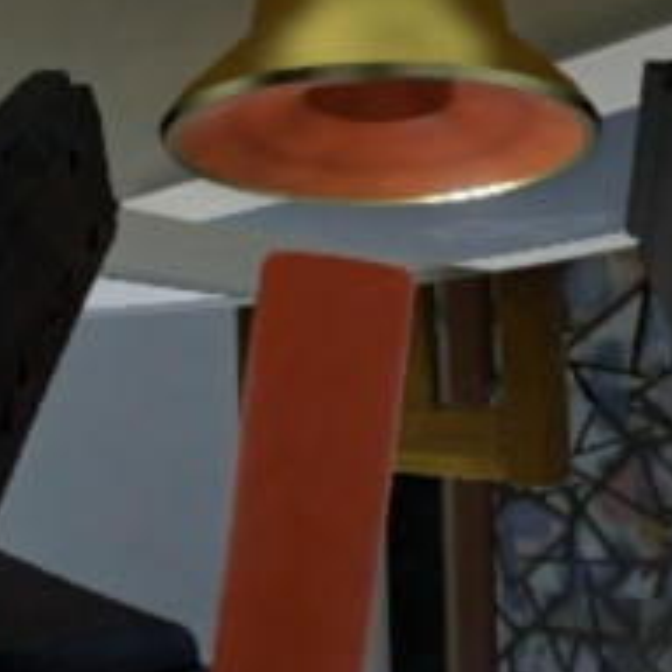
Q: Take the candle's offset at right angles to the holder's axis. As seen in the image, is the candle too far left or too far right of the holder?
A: Too far left
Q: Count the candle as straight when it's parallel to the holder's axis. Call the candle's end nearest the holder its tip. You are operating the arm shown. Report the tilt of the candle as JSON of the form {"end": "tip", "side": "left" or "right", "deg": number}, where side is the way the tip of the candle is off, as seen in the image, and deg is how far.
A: {"end": "tip", "side": "right", "deg": 8.1}
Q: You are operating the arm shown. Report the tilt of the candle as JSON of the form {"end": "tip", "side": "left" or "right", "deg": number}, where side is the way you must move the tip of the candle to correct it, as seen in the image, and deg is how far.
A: {"end": "tip", "side": "left", "deg": 8.1}
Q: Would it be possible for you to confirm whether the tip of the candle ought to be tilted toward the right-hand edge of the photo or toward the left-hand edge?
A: It ought to be tilted toward the left-hand edge.
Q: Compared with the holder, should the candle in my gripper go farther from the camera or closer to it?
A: It should go farther from the camera.
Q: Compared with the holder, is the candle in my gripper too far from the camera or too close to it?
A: It's too close to the camera.
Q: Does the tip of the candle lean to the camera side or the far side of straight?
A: It leans to the camera side, by 4.4°.
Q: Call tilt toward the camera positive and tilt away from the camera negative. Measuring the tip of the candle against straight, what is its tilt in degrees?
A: +4.4°
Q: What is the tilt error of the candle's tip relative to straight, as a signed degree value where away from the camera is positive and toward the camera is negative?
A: -4.4°
